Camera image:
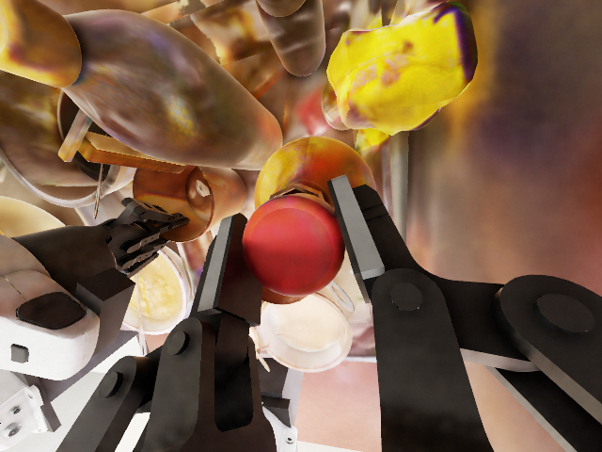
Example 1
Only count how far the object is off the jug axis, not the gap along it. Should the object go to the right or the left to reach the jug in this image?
The left
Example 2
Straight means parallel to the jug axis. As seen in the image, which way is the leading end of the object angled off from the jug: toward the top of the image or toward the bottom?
bottom
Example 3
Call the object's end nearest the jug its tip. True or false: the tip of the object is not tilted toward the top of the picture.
True
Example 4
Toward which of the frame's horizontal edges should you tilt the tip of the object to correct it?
Toward the top edge
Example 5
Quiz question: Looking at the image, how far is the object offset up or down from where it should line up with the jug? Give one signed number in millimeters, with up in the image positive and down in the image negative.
-6.0 mm
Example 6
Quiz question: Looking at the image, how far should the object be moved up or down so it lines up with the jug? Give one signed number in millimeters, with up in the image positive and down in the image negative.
+6.0 mm
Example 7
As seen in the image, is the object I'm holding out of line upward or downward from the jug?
downward
